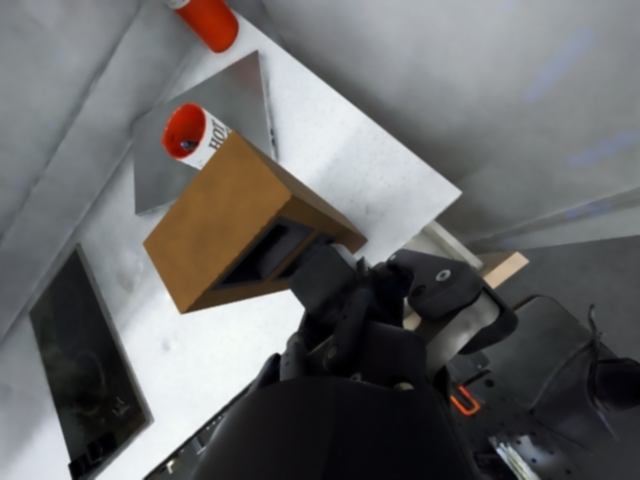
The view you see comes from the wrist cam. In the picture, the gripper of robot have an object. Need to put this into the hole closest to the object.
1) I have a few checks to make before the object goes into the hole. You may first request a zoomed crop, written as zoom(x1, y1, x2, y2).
zoom(240, 190, 380, 330)
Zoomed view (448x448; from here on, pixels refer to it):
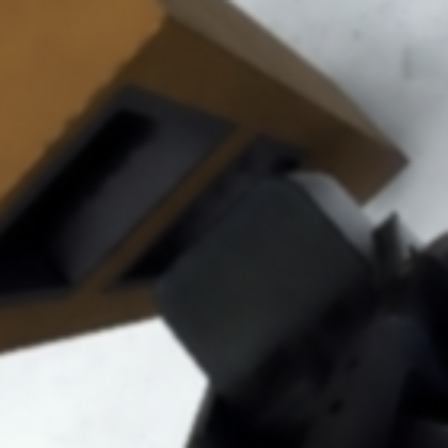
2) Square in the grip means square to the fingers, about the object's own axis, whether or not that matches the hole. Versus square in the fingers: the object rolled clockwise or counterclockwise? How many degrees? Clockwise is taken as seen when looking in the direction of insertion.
0°
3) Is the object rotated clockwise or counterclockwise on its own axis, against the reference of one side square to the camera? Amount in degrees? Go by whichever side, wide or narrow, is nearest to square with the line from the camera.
counterclockwise, 18°
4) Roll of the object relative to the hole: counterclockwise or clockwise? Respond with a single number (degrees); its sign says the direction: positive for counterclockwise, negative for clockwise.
2
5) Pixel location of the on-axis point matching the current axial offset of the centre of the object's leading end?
(230, 235)
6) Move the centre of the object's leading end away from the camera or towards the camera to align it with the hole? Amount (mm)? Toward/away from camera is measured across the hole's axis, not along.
Can't tell exactly from this view: probably between 3.0 mm away and 16.0 mm away. A closer look or another angle would help.
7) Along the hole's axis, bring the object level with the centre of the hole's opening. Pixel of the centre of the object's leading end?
(221, 203)
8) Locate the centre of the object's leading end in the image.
(236, 221)
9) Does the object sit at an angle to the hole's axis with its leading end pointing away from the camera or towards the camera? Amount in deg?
towards, 4°
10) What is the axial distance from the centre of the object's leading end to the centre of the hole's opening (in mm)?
6.5 mm
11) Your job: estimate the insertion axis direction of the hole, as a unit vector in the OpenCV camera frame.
[-0.63, -0.72, 0.31]
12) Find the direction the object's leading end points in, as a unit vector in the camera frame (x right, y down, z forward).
[-0.64, -0.74, 0.23]
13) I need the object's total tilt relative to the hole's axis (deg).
4°
